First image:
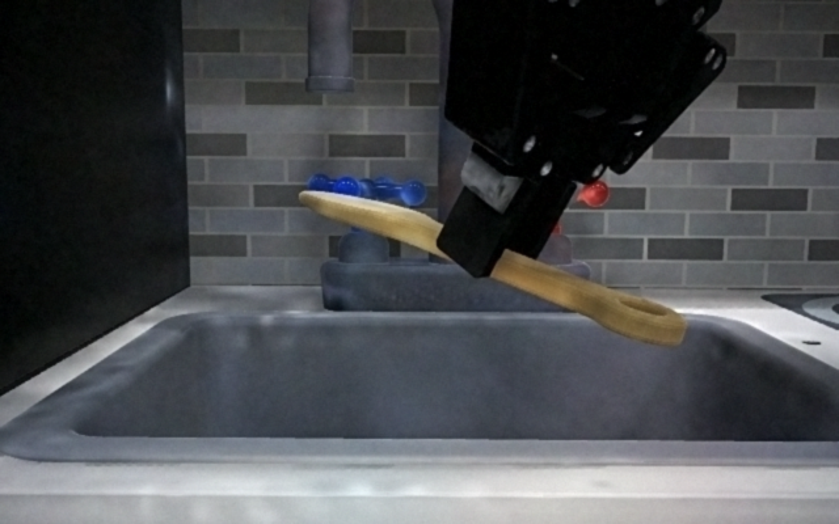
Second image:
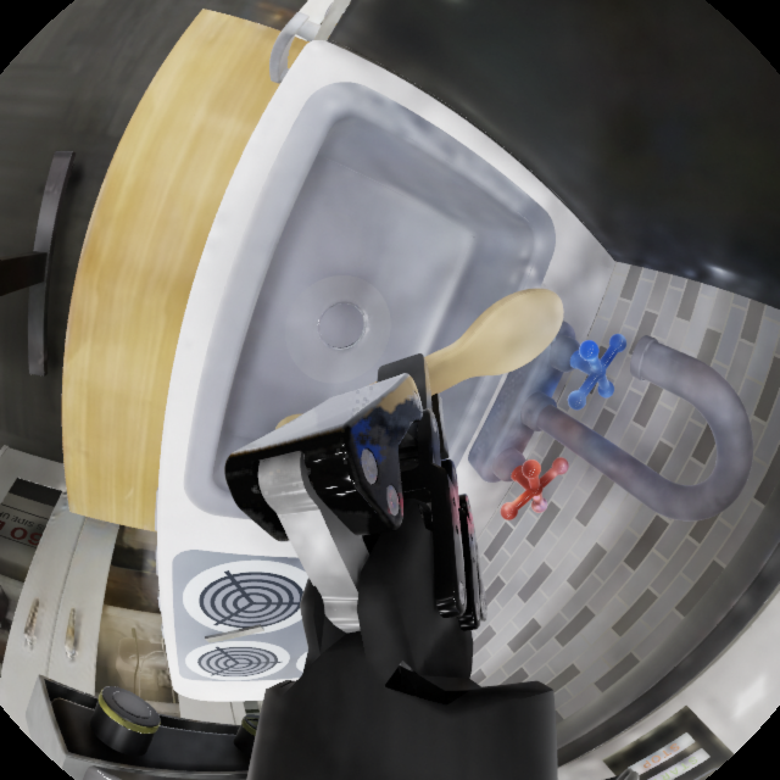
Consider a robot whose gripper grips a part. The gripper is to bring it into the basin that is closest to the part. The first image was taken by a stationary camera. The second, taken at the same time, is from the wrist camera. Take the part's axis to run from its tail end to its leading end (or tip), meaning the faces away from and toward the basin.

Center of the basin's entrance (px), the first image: [466, 361]
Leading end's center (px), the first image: [463, 260]
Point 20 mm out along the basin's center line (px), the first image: [467, 306]
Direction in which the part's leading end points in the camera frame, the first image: [-0.24, 0.95, 0.21]
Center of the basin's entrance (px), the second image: [387, 352]
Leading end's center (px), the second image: [421, 373]
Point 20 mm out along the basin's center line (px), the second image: [403, 364]
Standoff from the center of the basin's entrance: 36 mm
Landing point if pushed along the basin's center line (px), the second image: [391, 350]
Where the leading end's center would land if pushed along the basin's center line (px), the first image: [462, 360]
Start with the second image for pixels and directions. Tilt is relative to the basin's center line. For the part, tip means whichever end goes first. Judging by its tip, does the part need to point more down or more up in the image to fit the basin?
down
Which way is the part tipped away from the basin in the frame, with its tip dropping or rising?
rising
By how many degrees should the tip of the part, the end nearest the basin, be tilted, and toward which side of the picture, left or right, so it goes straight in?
10.0° to the left
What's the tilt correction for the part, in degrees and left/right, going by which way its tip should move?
10.0° left
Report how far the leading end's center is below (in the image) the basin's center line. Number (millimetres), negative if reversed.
0
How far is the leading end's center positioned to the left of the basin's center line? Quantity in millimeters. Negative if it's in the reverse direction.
-2
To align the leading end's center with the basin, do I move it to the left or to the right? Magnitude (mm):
Left, 2 mm
